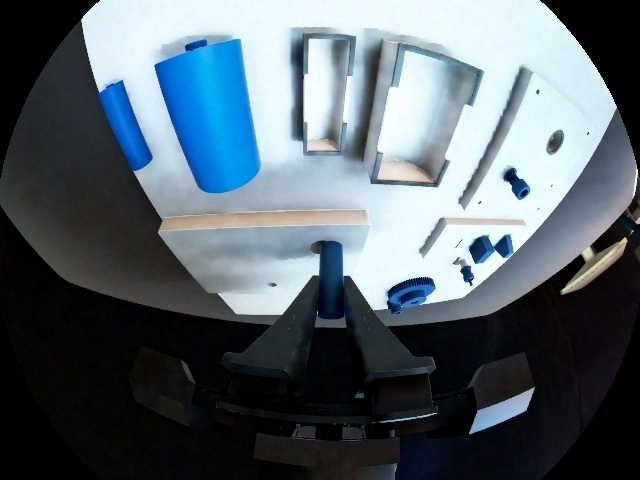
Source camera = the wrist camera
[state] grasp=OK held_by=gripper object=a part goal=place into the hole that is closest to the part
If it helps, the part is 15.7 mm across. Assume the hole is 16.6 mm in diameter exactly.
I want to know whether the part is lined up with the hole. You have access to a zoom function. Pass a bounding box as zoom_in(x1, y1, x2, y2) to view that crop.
zoom_in(250, 210, 390, 350)
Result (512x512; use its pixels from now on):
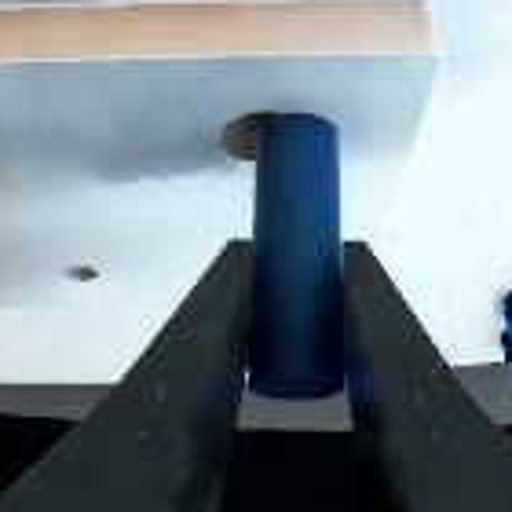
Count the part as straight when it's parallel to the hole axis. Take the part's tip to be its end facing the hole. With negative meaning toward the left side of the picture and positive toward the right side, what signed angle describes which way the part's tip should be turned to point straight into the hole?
-4.9°
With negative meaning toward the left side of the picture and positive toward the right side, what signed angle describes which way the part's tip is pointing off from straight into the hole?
+4.9°
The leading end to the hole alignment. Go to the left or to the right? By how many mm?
Left, 6 mm
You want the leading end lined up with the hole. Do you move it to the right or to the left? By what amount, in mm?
Left, 6 mm
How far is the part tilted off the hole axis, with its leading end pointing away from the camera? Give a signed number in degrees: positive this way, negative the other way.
-2.0
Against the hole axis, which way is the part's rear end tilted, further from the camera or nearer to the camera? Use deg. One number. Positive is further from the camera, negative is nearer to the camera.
2.0
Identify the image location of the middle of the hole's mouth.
(263, 138)
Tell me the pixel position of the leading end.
(297, 134)
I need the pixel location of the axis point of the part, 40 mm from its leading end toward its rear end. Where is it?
(296, 337)
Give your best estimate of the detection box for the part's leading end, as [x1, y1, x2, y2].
[255, 111, 338, 155]
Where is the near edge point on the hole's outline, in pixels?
(260, 112)
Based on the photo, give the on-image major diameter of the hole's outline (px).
88 px
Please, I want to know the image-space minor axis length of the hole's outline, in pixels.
49 px
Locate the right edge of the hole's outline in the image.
(307, 134)
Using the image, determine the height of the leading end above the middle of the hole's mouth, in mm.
1 mm
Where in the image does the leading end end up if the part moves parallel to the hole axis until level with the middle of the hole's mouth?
(296, 129)
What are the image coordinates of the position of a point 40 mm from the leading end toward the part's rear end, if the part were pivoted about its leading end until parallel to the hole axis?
(317, 334)
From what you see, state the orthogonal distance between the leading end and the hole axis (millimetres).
7 mm
